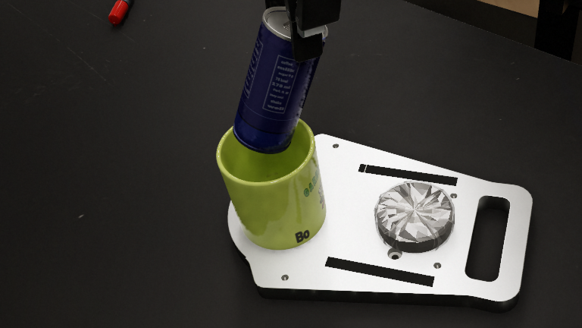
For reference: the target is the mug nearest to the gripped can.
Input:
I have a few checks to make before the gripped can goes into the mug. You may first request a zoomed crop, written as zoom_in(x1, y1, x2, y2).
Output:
zoom_in(120, 10, 360, 250)
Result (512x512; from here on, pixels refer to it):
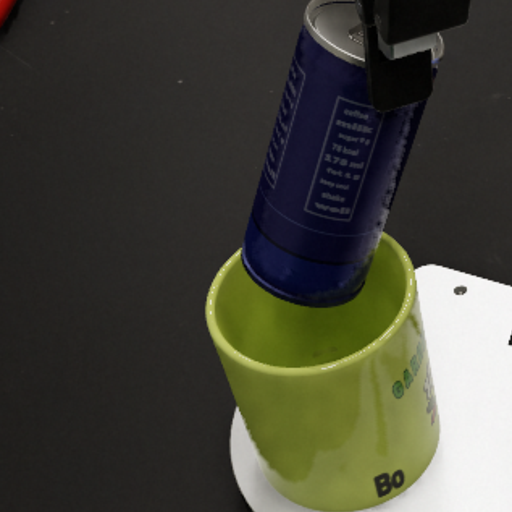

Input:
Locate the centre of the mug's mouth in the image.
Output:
[309, 291]

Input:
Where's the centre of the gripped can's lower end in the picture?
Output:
[302, 267]

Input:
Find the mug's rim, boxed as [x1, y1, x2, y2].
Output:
[214, 222, 406, 366]

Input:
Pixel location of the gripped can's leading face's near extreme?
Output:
[315, 308]

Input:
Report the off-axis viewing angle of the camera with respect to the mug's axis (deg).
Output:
45°

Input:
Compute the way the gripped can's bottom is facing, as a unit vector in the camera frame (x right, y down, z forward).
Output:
[-0.26, 0.76, 0.60]

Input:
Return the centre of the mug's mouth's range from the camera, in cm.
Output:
59.9 cm

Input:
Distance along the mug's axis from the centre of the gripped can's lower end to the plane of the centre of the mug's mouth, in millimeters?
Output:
14.4 mm

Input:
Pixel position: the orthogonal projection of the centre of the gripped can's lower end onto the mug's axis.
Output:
[302, 266]

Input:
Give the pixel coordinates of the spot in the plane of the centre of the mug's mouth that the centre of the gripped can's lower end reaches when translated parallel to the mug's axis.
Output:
[309, 292]

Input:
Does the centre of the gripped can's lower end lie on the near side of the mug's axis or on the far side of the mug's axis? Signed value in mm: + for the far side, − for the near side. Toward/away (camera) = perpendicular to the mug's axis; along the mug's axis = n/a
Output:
-0.5

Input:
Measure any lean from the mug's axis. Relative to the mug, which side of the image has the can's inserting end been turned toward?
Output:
Left

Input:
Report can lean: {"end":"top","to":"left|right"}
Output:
{"end":"top","to":"right"}

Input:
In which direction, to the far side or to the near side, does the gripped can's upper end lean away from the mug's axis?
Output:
far side

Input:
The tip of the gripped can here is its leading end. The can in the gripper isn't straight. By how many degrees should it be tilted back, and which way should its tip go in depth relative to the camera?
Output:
4°, tip away from the camera
